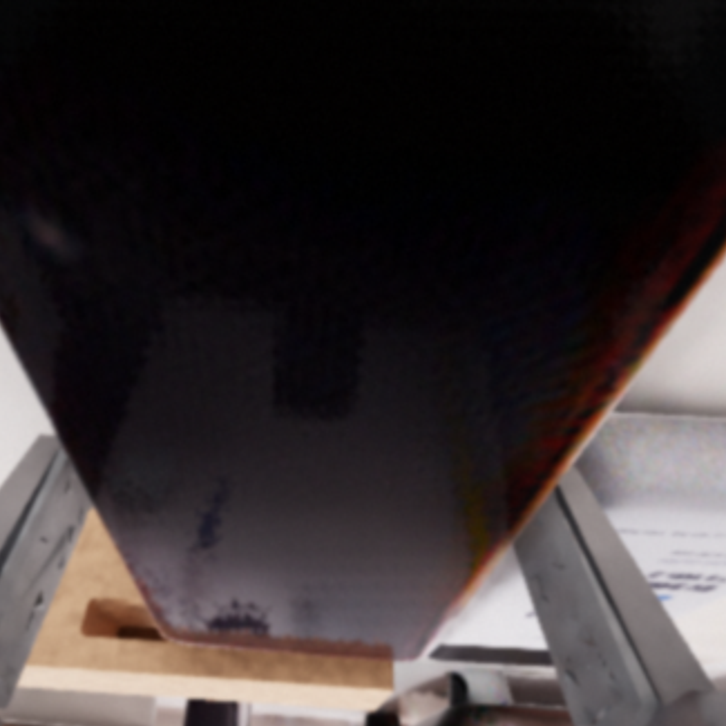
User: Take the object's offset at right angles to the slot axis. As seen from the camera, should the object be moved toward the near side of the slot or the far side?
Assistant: far

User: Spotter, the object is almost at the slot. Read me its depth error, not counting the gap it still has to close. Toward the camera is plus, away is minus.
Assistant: +13 mm

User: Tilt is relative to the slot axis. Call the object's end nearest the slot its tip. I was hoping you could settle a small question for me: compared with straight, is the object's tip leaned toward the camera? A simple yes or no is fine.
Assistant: Yes

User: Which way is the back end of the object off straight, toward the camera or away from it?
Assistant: Away from the camera, by 4°.

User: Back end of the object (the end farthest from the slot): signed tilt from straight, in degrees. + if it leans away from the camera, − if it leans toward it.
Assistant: 4°

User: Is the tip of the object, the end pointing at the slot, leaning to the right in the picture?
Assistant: No

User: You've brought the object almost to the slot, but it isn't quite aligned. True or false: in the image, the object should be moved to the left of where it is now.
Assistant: True

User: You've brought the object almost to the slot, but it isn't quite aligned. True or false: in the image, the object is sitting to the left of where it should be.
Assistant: False

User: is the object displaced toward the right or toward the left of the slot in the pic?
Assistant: toward the right
